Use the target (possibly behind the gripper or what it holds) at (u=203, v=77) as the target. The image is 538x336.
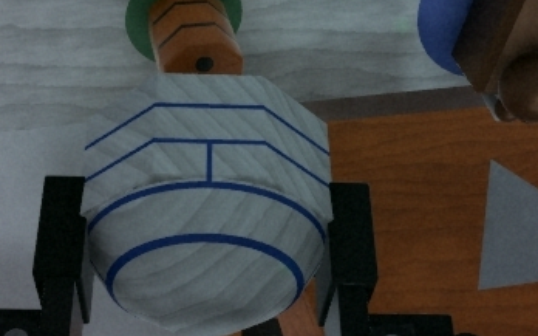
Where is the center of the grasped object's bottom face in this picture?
(207, 149)
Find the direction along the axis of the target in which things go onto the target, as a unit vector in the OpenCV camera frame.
[-0.23, -0.63, 0.74]
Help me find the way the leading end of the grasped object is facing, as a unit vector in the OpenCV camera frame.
[-0.02, -0.79, 0.61]
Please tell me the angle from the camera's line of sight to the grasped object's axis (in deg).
53
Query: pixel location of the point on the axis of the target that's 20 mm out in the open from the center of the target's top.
(224, 146)
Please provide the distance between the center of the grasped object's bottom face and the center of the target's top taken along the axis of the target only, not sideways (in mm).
23
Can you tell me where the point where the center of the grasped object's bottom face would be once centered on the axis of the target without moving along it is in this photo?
(227, 156)
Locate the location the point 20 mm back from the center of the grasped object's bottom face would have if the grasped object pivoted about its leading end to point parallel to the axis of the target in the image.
(231, 234)
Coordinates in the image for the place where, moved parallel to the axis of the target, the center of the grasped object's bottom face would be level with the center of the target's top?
(184, 70)
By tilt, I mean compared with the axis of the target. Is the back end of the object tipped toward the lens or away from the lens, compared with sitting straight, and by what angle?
Away from the lens, 10°
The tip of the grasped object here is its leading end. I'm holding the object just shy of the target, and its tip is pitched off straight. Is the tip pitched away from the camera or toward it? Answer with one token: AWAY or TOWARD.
TOWARD
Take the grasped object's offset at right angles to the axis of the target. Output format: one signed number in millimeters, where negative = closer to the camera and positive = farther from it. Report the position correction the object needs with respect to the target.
3
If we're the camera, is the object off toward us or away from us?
toward us
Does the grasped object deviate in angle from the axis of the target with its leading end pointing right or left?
Right
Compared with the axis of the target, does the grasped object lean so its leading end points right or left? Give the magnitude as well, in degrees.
13° right
